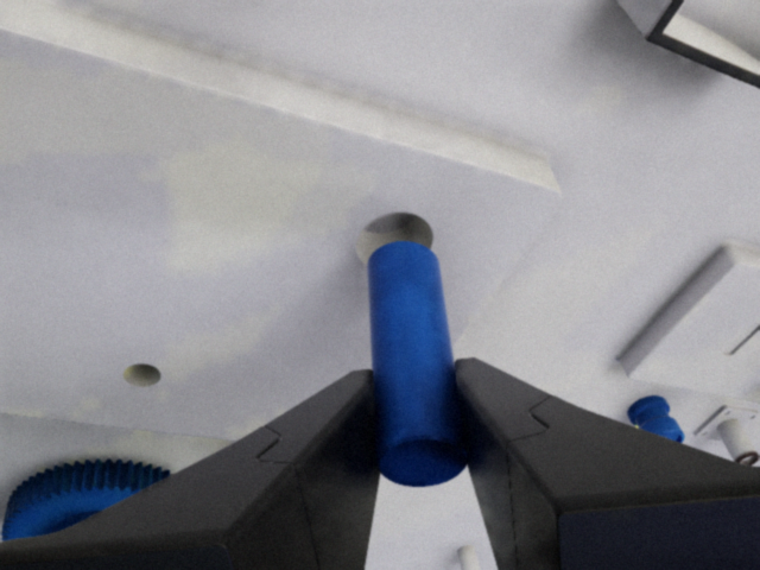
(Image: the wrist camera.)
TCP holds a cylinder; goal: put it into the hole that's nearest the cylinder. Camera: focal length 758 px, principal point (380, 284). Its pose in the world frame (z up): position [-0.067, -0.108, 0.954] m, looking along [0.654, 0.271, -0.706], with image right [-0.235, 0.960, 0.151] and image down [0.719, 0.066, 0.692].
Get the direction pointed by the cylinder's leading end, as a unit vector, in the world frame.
[-0.03, 0.11, -0.99]
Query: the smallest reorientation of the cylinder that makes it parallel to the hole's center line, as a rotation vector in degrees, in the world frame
[-6, -2, 0]
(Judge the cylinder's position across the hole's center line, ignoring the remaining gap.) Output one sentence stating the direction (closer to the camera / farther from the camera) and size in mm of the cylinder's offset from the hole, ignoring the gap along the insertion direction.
The cylinder is 1.8 mm closer to the camera.
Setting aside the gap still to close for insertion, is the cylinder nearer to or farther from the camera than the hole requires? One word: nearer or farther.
nearer
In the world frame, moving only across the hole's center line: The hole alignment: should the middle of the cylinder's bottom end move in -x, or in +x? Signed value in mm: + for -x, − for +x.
-1.9
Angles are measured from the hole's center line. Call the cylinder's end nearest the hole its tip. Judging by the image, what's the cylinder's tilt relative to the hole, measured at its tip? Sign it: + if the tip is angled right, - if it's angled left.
6°
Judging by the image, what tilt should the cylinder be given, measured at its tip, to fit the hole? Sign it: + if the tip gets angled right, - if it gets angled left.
-6°
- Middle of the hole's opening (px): (394, 243)
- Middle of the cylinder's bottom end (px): (403, 265)
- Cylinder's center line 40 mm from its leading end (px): (417, 420)
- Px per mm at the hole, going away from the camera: 3.3
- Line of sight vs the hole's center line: 42°
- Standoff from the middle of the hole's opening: 9.8 mm
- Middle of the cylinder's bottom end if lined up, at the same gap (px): (402, 272)
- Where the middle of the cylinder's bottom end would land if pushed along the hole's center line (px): (395, 236)
